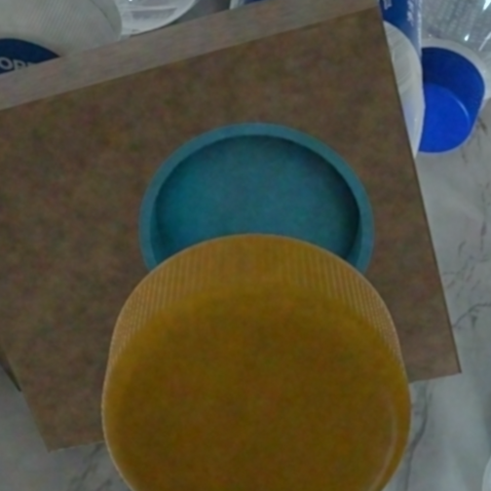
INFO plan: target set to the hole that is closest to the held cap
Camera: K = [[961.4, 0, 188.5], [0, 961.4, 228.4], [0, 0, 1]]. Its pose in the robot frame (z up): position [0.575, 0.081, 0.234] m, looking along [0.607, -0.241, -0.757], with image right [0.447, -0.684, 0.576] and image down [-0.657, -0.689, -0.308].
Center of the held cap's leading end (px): [253, 363]
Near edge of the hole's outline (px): [263, 134]
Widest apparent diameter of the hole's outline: 213 px
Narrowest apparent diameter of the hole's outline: 191 px
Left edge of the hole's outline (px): [149, 226]
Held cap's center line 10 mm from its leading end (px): [255, 419]
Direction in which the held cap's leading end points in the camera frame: [0.05, -0.40, 0.91]
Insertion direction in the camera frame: [0.10, -0.42, 0.90]
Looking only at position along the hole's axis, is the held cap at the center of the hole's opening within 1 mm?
No
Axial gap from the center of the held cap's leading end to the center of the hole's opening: 47.6 mm
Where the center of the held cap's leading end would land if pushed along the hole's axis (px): [266, 191]
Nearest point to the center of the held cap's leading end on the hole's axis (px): [237, 419]
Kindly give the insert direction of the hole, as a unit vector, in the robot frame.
[0.87, 0.00, -0.50]
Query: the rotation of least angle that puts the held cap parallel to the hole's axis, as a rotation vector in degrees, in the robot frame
[-1, -3, -1]
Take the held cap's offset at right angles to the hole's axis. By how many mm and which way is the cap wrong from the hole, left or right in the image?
1.2 mm right
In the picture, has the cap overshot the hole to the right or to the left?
It has overshot to the right.
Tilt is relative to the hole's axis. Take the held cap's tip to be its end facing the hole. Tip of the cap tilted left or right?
Left
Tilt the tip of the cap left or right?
Right
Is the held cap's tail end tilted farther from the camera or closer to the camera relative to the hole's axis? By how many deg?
Closer, 1 degree
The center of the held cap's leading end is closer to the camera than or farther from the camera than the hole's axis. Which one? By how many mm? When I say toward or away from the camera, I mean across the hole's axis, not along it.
Closer, 7.3 mm
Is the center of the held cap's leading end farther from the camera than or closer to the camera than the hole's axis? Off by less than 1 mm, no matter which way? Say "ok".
Closer
